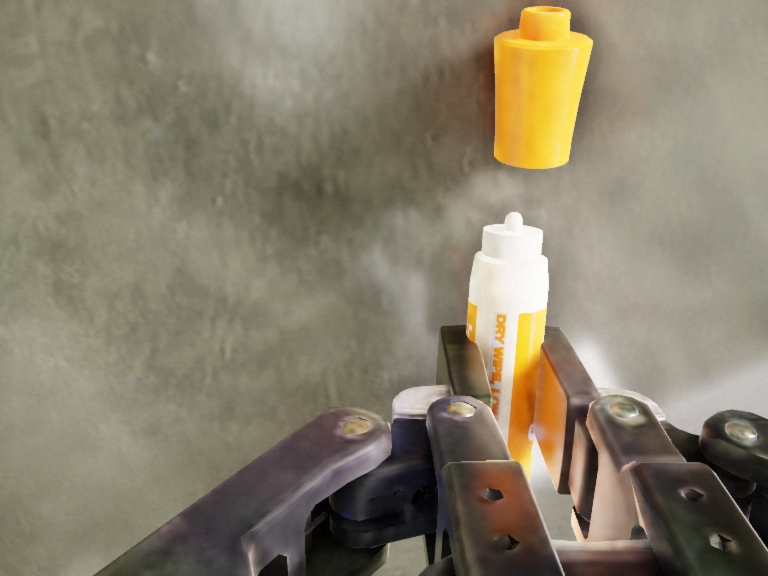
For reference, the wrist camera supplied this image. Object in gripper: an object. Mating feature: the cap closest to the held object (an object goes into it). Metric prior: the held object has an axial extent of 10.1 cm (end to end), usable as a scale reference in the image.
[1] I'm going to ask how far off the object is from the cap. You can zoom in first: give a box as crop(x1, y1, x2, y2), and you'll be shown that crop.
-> crop(370, 100, 680, 410)
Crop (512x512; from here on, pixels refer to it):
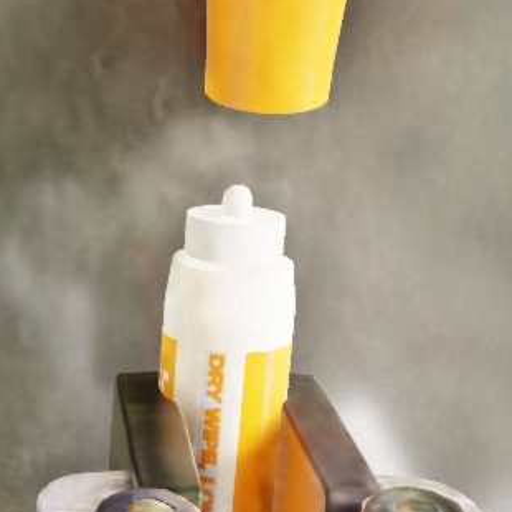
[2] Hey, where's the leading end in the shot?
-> [238, 184]
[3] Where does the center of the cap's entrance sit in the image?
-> [266, 92]
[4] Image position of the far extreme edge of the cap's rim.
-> [267, 74]
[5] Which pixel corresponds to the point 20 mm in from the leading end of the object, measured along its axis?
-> [226, 332]
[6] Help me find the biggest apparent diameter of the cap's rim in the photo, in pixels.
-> 112 px
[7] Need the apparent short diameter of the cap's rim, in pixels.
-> 36 px
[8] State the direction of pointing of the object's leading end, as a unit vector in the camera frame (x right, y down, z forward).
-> [0.03, -0.96, -0.29]
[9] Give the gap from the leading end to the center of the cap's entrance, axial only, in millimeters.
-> 11.5 mm
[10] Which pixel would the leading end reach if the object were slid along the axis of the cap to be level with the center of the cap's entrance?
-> [246, 100]
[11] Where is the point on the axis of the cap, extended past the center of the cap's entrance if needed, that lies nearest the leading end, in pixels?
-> [257, 176]
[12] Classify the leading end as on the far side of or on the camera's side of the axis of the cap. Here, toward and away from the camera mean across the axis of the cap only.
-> camera's side
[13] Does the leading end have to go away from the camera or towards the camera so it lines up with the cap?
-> away
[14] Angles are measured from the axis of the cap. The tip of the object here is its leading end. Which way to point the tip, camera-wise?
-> Toward the camera.
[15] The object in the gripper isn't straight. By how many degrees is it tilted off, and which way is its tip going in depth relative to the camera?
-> 13°, tip away from the camera
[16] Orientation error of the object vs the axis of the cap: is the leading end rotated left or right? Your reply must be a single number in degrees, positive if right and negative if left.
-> -1
